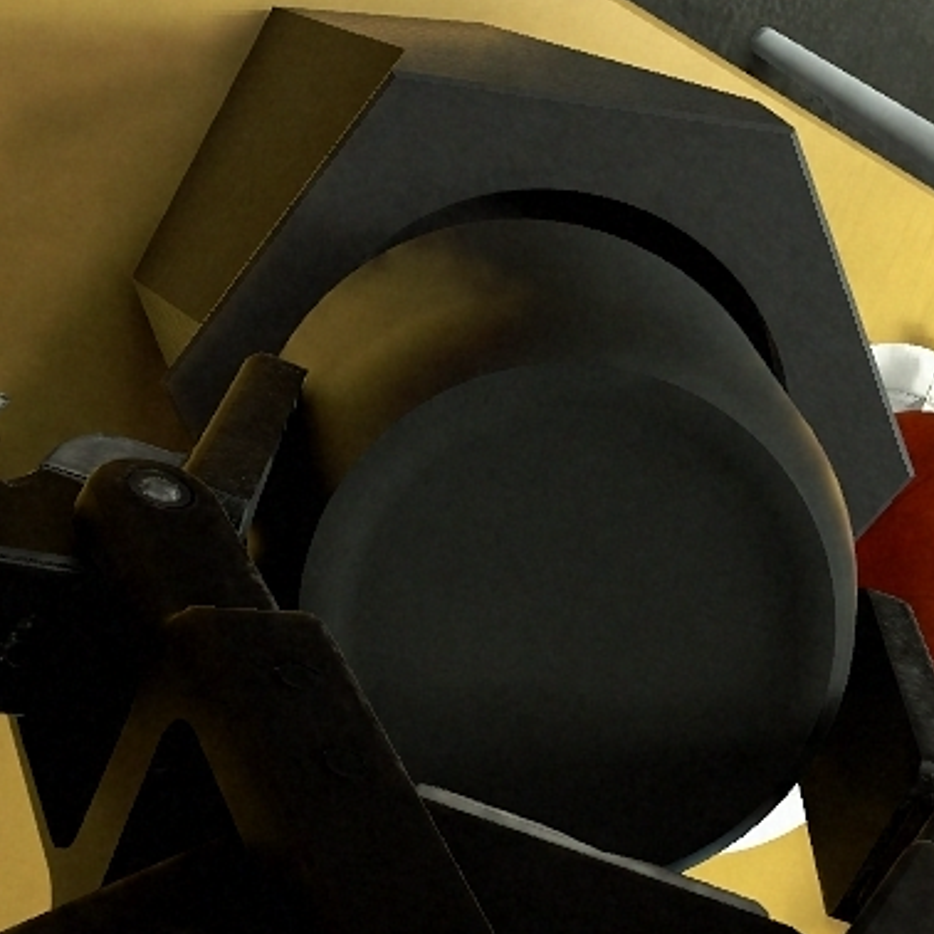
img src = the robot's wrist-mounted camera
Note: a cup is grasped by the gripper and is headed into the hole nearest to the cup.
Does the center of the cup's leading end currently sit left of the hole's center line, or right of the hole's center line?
left

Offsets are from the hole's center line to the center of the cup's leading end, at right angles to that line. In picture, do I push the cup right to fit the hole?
Yes

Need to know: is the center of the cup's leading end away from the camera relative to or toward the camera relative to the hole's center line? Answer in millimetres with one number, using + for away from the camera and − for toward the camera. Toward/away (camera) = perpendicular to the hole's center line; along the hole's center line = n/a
-0.7

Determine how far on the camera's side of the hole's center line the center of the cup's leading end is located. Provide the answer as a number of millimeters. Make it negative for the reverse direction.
0.7

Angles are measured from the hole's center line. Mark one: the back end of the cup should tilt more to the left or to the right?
left

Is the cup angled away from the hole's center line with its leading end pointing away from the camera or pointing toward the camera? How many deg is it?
away, 10 degrees
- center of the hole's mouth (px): (546, 431)
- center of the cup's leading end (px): (525, 491)
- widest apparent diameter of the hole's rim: 492 px
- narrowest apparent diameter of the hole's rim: 458 px
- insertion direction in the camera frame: [-0.05, -0.30, 0.95]
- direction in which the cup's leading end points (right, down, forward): [-0.10, -0.12, 0.99]
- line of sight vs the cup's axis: 12 degrees
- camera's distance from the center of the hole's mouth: 24.6 cm
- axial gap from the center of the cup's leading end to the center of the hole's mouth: 28.1 mm
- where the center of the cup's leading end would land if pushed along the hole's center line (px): (523, 428)
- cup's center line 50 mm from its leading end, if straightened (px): (532, 652)
